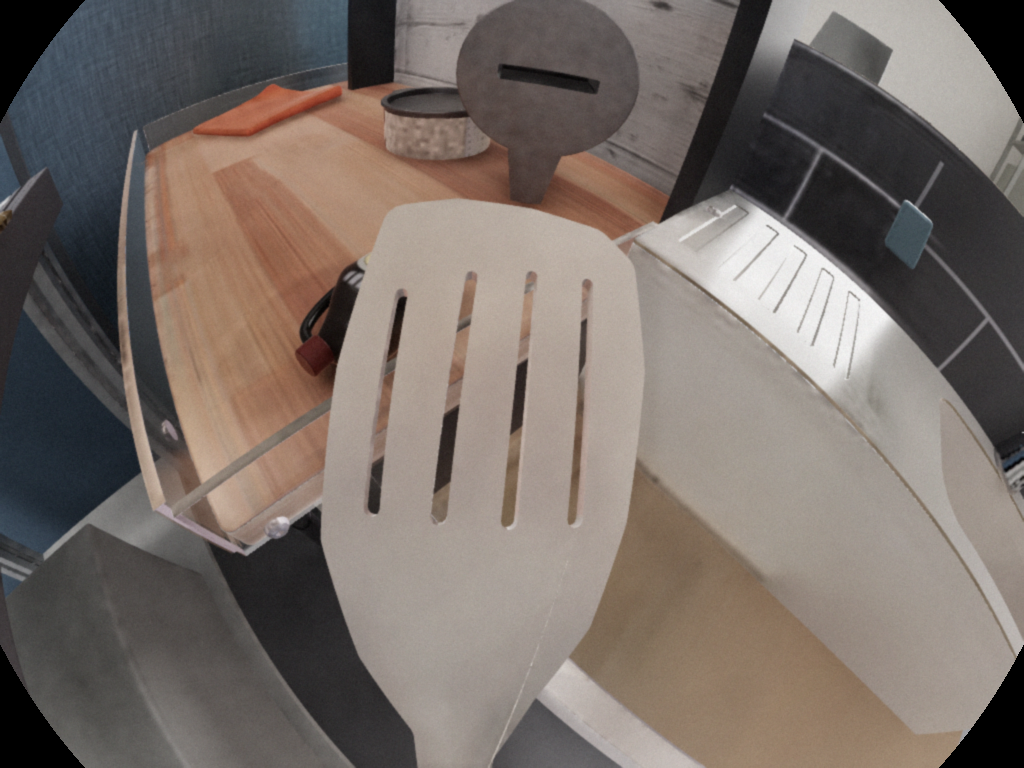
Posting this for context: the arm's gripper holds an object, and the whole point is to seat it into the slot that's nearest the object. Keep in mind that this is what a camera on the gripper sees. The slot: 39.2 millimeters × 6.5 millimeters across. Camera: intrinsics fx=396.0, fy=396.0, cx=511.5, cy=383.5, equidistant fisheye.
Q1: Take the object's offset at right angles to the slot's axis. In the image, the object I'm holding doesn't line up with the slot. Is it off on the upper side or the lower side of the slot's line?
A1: upper
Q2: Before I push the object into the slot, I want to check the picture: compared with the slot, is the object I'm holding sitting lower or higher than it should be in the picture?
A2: higher
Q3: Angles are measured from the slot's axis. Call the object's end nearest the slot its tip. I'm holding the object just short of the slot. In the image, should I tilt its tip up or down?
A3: Down
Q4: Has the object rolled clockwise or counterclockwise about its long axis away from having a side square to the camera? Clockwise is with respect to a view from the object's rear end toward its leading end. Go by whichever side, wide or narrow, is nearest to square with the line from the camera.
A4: clockwise
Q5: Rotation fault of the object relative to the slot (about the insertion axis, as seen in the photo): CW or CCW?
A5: CW
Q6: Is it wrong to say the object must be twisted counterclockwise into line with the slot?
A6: No
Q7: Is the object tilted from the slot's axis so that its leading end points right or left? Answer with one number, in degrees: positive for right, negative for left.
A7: 2
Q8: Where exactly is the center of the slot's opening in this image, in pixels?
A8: x=548, y=78
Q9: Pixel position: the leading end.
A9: x=515, y=210
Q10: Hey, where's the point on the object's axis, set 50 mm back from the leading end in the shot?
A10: x=478, y=607
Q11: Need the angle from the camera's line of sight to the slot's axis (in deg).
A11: 10°
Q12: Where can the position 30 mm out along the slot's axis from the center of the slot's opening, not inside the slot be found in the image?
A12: x=552, y=93
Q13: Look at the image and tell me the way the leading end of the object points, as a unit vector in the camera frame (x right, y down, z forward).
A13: [0.08, -0.96, 0.28]
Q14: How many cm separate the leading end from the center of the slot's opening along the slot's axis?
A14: Unclear when looking along the axis: roughly 10.30 to 12.10 cm. A side view would settle it.
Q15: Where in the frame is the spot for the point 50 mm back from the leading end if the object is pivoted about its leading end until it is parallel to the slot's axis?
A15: x=485, y=635
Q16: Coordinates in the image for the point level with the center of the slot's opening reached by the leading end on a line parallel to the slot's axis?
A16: x=525, y=75
